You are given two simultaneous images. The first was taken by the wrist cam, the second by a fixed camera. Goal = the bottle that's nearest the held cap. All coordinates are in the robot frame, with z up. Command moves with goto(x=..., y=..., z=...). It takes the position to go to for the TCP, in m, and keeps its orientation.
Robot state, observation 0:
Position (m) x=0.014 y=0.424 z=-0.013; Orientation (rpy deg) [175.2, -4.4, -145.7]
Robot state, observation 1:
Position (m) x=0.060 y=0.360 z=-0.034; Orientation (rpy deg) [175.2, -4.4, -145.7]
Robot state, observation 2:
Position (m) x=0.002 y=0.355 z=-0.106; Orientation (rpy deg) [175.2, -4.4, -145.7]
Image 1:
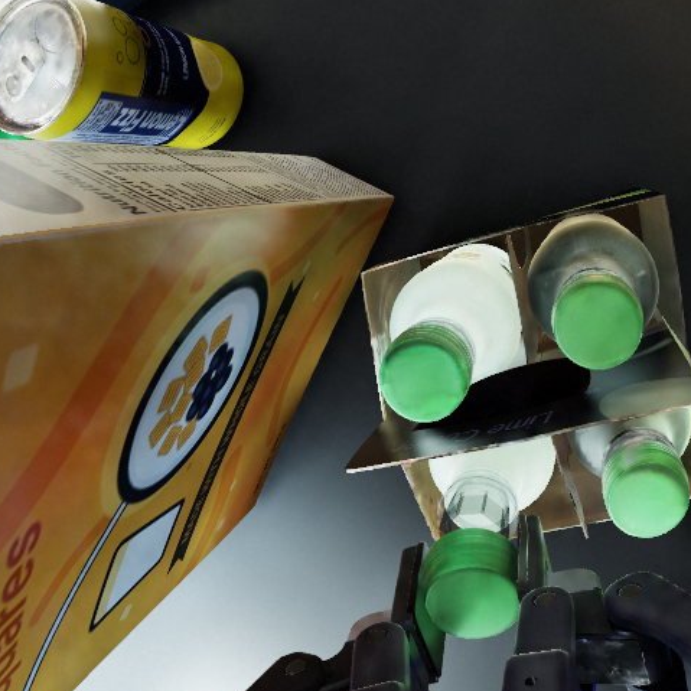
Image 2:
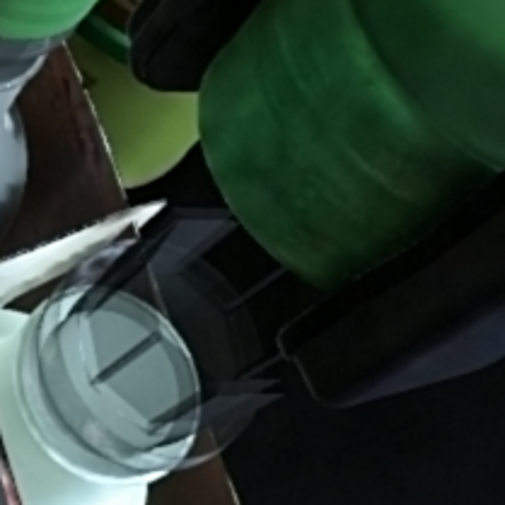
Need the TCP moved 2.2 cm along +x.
goto(x=0.024, y=0.355, z=-0.106)
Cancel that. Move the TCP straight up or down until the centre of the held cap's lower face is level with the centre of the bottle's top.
goto(x=0.002, y=0.355, z=-0.128)
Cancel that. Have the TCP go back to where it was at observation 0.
goto(x=0.014, y=0.424, z=-0.013)
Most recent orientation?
[175.2, -4.4, -145.7]
